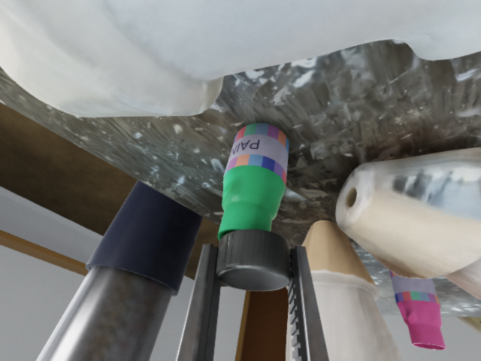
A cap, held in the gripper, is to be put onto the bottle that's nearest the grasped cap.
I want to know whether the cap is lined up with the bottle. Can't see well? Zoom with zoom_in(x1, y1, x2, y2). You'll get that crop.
zoom_in(170, 160, 320, 310)
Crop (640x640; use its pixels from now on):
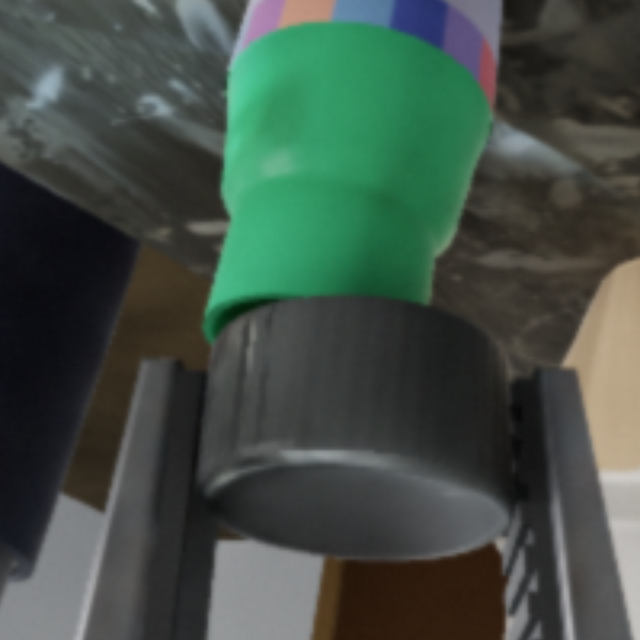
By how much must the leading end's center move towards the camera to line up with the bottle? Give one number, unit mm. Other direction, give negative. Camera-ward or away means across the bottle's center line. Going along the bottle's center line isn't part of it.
-4.4
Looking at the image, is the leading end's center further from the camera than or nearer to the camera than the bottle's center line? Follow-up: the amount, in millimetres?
nearer, 4.4 mm
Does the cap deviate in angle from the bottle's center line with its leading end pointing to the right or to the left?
left
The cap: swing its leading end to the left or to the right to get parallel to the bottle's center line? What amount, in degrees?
right, 6°
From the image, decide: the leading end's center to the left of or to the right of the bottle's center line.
right
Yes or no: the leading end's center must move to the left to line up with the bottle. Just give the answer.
yes
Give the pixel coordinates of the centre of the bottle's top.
(311, 349)
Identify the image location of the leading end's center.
(358, 365)
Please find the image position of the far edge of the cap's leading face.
(346, 421)
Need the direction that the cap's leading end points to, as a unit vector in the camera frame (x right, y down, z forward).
[0.07, -0.76, 0.64]
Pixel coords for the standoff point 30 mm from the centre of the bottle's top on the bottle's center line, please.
(261, 610)
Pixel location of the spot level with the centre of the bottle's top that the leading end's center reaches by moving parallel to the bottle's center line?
(362, 343)
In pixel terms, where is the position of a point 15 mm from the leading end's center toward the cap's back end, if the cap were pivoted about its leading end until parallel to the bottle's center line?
(338, 493)
